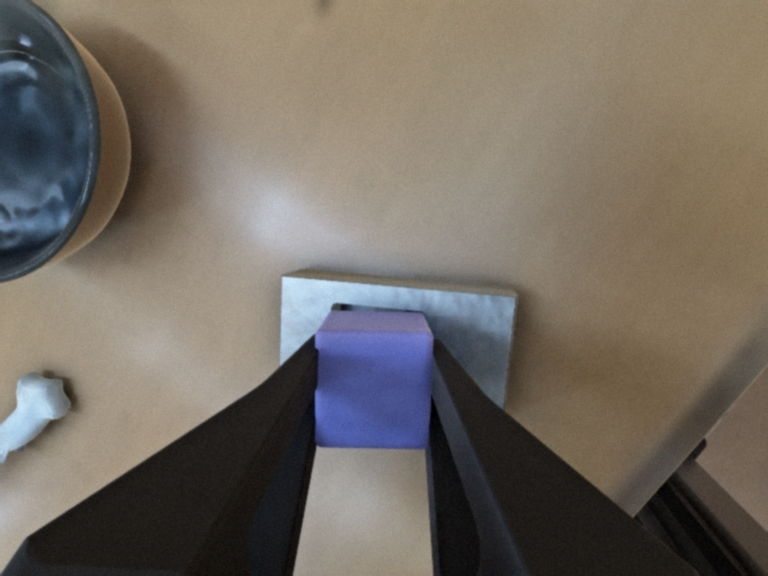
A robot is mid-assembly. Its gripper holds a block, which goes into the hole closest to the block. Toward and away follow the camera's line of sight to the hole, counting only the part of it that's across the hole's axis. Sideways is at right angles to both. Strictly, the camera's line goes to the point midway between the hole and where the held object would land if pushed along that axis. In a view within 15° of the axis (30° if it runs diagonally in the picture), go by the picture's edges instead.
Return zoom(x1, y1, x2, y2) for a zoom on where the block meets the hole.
zoom(280, 250, 470, 440)
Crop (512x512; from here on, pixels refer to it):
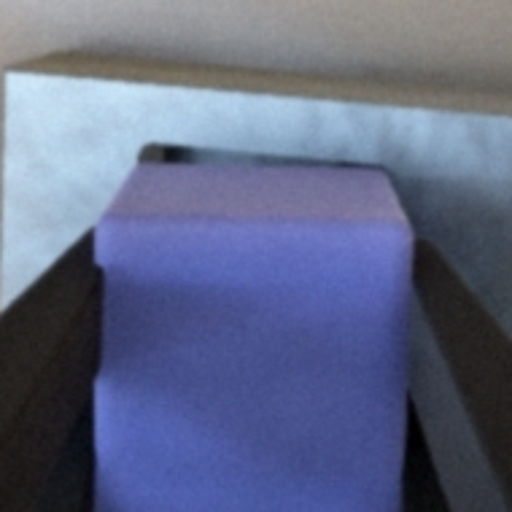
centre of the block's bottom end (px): [256, 295]
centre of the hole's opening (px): [257, 288]
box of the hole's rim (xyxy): [126, 141, 398, 435]
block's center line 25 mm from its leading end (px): [250, 379]
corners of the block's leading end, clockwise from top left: [130, 160], [387, 166], [377, 425], [129, 419]
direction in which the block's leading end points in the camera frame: [0.00, -0.14, 0.99]
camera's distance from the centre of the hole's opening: 13.3 cm
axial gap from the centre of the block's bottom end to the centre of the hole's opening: 3 mm
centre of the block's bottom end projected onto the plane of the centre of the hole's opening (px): [261, 286]
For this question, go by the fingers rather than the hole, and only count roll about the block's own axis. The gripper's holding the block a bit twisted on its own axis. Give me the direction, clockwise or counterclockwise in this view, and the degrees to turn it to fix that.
Clockwise, 1.9°
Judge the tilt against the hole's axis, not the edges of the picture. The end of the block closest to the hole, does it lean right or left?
It leans left.
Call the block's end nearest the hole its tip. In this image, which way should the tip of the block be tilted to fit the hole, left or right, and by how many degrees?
Right, 8.2 degrees
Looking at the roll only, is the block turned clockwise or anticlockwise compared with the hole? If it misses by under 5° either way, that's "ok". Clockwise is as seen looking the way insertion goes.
ok
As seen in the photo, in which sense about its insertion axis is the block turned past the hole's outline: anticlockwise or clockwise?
anticlockwise
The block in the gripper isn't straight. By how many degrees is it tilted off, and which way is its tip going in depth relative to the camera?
5.5°, tip away from the camera
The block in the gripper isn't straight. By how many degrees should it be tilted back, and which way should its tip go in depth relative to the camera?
5.5°, tip toward the camera
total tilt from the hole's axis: 9.9°
